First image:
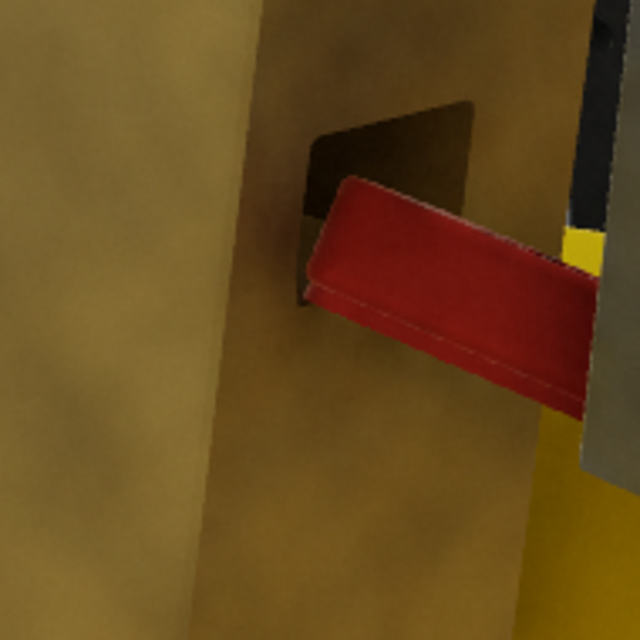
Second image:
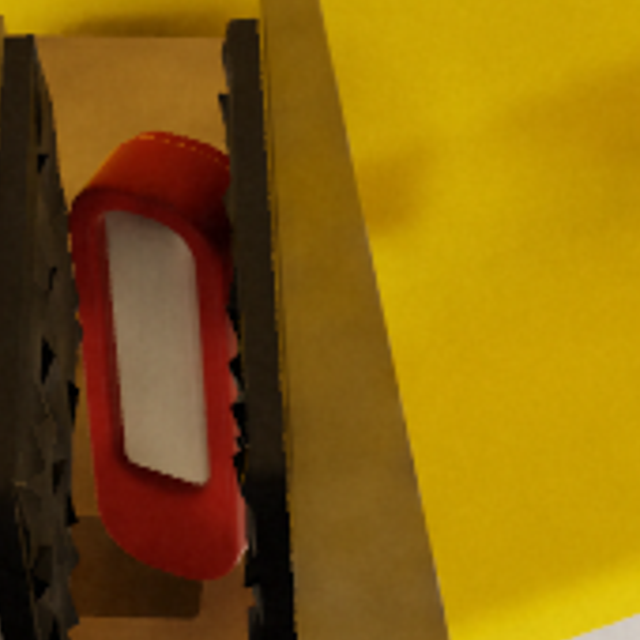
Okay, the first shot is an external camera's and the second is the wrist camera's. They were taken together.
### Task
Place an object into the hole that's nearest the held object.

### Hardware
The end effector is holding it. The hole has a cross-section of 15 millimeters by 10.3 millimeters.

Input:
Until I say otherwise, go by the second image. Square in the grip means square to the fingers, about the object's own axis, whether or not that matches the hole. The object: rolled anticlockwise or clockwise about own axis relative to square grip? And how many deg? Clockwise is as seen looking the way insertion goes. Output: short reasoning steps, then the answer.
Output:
Across its leading end, its midline runs from (137, 527) to (241, 561)
Square in the fingers, that would run from (130, 547) to (247, 541)
So it's rolled about 27° clockwise
=> clockwise, 27°
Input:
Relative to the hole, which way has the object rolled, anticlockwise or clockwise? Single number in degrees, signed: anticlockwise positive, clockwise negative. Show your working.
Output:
Across its leading end, its midline runs from (137, 527) to (241, 561)
Matched to the hole, that would run from (131, 543) to (247, 545)
So it's rolled about 22° clockwise
=> -22
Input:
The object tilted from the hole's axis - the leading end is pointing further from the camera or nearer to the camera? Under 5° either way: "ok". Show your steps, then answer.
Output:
Leading end at (189, 544)
30 mm back along its center line: (168, 257)
If it were straight, that would be at (169, 274)
The difference has a component of 17.2 px further from the camera
At about 9.96 px/mm, that's 17.2 / 9.96 = 1.7 mm
Its back end leans asin(1.7 / 30) = 3° that way, so its leading end points nearer to the camera
=> ok
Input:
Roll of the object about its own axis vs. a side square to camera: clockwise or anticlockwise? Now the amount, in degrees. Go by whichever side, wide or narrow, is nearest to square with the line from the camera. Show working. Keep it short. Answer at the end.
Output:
Across its leading end, its midline runs from (137, 527) to (241, 561)
Square to the camera, that would run from (131, 548) to (247, 540)
So it's rolled about 29° clockwise
=> clockwise, 29°
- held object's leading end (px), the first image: (344, 241)
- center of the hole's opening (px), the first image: (384, 202)
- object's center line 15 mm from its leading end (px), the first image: (550, 331)
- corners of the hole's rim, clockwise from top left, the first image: (311, 138), (477, 97), (455, 265), (290, 309)
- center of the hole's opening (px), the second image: (109, 566)
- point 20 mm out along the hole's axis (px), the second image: (91, 396)
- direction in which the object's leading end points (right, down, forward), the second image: [0.03, 0.70, 0.71]
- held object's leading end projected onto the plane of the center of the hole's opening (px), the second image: (190, 563)
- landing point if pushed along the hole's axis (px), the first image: (312, 229)
